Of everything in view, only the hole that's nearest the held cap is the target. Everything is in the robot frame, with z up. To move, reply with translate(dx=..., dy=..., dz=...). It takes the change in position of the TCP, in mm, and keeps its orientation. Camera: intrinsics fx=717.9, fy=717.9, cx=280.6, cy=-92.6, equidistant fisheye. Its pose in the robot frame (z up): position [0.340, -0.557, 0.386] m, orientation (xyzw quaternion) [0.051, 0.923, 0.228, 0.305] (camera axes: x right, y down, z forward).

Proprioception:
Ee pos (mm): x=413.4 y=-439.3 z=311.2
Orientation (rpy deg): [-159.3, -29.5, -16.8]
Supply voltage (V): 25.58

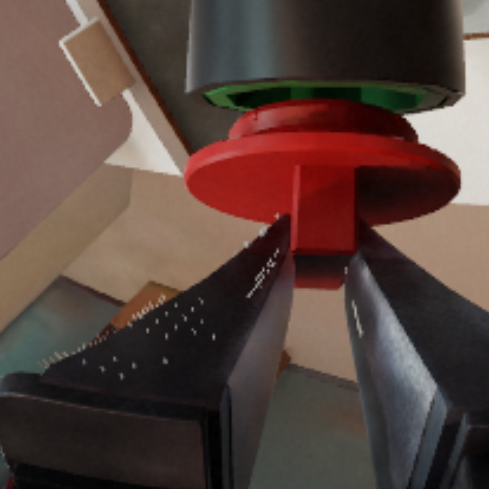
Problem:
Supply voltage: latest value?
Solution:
25.58 V

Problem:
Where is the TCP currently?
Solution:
x=413.4 y=-439.3 z=311.2

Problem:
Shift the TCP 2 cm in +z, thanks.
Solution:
translate(dx=0.0, dy=0.0, dz=20.0)
